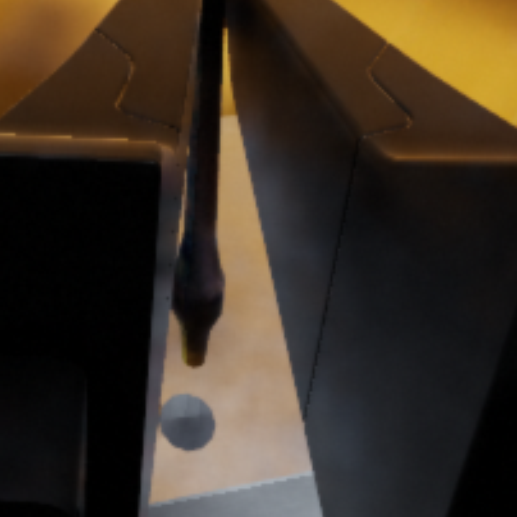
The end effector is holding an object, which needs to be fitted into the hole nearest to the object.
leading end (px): [193, 357]
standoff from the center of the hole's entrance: 11.5 mm
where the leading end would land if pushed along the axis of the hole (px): [189, 408]
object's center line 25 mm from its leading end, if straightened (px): [202, 236]

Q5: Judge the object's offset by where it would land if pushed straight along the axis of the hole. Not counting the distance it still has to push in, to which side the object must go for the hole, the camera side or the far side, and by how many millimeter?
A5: To the camera side, 2.2 mm.

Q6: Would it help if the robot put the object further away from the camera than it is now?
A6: No

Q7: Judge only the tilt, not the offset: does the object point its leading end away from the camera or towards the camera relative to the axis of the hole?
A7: towards

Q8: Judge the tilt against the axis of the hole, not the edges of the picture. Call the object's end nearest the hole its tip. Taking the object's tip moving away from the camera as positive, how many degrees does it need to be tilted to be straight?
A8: 4°

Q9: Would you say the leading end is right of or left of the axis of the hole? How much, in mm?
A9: 0.3 mm right
